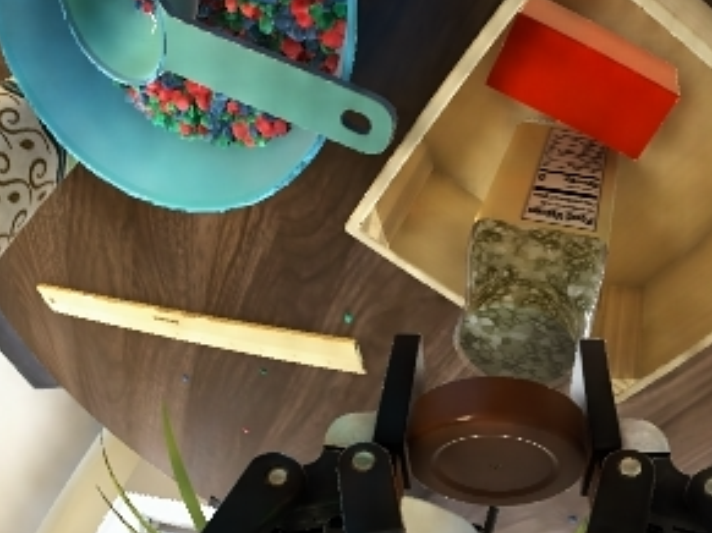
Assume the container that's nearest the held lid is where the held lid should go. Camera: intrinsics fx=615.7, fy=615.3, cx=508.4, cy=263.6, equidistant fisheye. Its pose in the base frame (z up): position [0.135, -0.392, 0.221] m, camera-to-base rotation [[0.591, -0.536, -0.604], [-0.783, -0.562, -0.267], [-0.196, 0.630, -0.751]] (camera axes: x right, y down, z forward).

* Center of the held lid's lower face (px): (497, 428)
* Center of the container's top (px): (515, 350)
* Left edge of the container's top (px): (452, 334)
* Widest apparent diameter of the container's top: 129 px
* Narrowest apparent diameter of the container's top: 84 px
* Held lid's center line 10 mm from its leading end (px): (495, 462)
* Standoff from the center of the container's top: 29 mm
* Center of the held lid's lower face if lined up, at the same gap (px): (494, 432)
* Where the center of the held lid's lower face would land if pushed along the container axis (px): (518, 346)

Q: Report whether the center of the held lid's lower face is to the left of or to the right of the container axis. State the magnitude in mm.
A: 0 mm

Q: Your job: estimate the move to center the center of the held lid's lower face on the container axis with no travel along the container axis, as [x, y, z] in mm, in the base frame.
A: [-1.9, -0.5, 0.0]

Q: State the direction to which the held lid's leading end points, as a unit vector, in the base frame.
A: [-0.08, 0.15, -0.99]

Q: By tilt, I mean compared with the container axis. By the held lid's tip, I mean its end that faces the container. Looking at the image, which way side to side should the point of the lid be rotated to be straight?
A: Right

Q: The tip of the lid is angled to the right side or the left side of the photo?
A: It is angled to the left side.
